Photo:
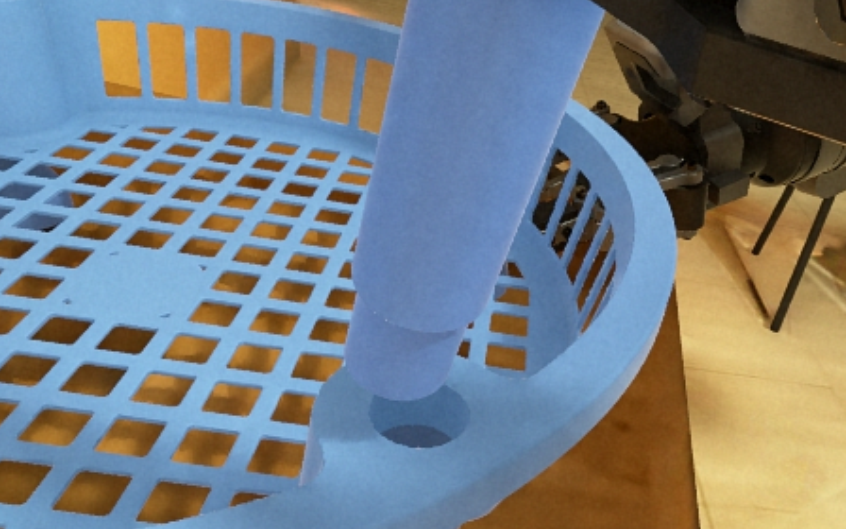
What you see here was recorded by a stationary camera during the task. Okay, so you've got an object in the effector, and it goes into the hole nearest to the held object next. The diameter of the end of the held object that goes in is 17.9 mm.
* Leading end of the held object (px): (397, 360)
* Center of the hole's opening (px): (419, 411)
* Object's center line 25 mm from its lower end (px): (429, 256)
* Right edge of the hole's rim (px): (469, 415)
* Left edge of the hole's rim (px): (368, 407)
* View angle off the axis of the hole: 48 deg
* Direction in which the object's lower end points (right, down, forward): [-0.31, 0.68, 0.67]
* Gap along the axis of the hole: 16.6 mm
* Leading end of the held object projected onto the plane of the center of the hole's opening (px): (390, 432)
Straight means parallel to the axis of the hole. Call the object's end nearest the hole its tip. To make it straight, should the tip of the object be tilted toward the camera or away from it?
The tip should be tilted 13° toward the camera.
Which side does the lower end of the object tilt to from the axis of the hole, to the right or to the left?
Left
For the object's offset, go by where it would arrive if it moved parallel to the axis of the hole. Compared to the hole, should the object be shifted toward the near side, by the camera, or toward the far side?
Toward the far side, 6.2 mm.
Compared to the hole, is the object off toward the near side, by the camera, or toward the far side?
Toward the near side, 6.2 mm.
